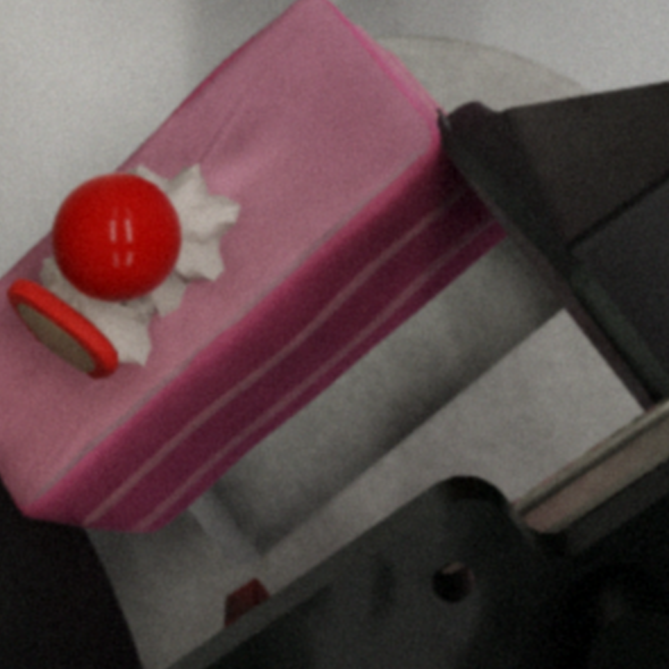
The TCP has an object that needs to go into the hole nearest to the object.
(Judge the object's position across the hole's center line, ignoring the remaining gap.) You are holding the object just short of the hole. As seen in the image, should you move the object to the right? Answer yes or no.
No

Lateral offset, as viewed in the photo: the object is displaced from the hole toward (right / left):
Right

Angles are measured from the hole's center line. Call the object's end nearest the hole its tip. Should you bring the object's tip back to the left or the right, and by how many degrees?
The left, 4°

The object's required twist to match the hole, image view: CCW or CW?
CCW

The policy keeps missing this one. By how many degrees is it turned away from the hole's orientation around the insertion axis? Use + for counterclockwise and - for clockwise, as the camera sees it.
-2°

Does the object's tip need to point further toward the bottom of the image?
Yes

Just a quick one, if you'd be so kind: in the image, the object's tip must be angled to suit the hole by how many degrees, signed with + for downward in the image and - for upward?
+9°

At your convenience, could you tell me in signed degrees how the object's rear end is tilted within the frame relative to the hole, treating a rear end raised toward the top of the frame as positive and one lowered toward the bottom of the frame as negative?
-9°

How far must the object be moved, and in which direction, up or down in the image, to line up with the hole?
3 mm up

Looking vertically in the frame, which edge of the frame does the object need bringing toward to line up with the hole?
The top edge

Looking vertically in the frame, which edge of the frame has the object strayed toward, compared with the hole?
The bottom edge
